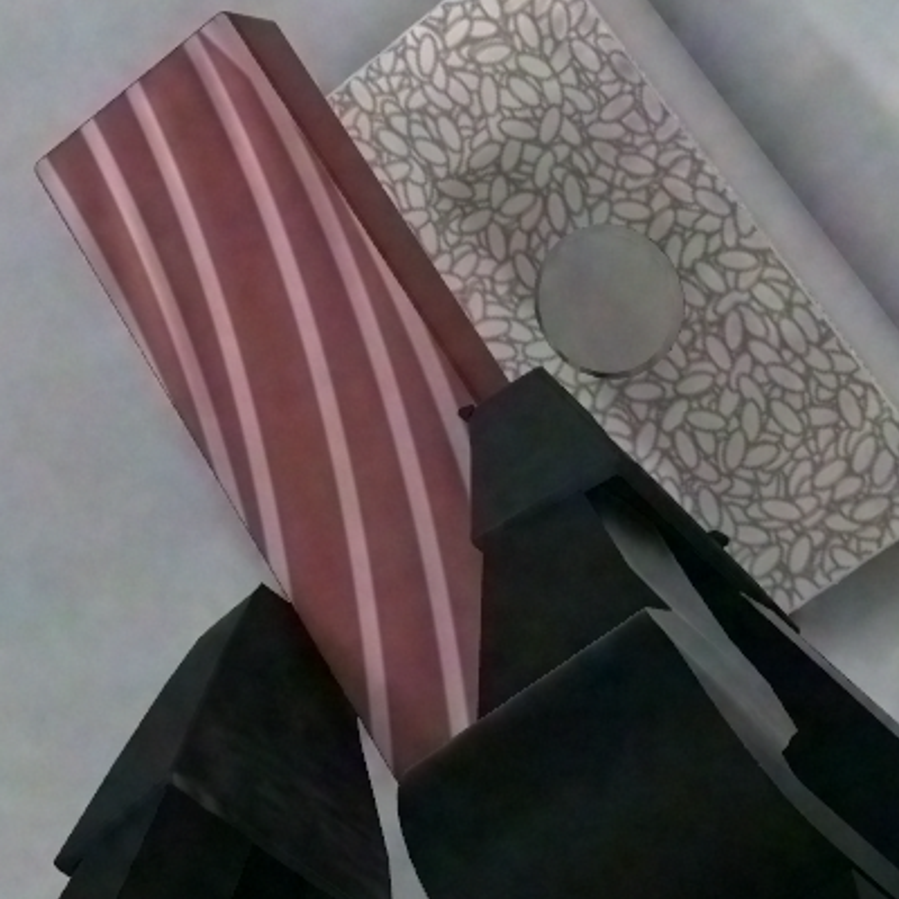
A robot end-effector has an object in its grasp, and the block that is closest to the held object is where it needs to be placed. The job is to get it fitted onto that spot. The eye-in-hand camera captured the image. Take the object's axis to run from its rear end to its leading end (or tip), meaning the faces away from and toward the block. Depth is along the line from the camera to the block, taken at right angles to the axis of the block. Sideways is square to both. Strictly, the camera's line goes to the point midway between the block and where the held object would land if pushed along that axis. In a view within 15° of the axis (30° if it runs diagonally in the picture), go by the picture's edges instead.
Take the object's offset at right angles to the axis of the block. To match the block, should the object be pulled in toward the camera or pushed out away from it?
Pulled in
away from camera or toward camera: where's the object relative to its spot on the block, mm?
away from camera, 9.9 mm
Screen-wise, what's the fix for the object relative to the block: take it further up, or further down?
Take it further up on the screen.
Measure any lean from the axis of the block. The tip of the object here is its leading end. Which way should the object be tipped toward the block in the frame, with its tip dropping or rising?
rising
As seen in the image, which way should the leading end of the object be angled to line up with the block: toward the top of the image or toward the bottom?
top
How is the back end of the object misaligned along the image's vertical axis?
Tilted up
